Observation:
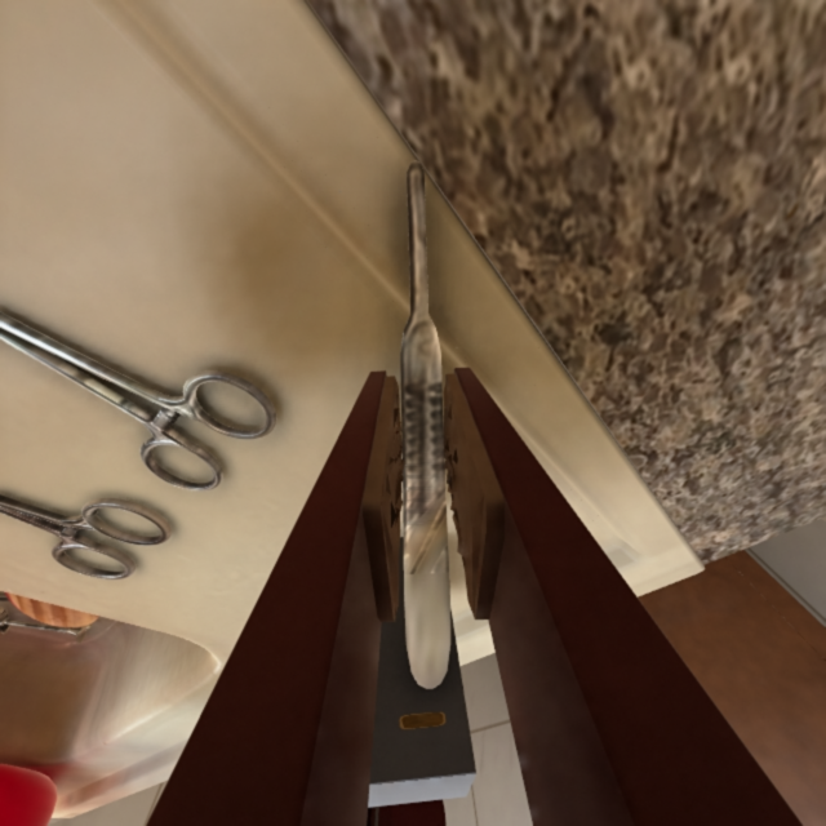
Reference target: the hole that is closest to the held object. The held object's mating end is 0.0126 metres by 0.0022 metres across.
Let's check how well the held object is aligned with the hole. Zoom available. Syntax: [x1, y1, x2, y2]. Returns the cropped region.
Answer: [350, 550, 560, 760]
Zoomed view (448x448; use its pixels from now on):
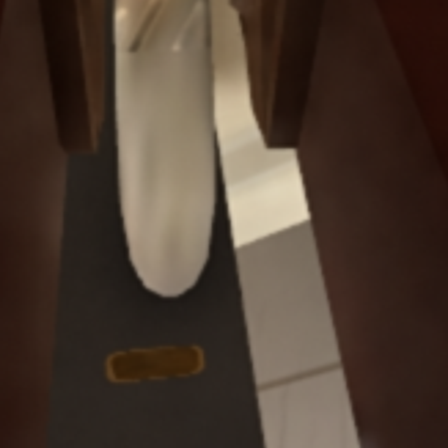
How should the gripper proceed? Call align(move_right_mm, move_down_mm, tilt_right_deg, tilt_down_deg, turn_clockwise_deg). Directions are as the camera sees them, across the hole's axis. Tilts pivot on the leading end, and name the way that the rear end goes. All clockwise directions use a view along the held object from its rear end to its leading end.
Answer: align(-2.7, 3.5, -1, 21, -1)
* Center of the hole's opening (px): (154, 363)
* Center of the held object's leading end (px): (170, 291)
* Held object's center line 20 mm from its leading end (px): (167, 174)
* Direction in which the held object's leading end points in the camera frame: [0.03, 0.97, 0.22]
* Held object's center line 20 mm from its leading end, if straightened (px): (167, 238)
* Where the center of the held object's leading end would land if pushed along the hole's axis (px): (171, 331)
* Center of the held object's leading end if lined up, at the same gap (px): (150, 326)
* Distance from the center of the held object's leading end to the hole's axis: 4.4 mm
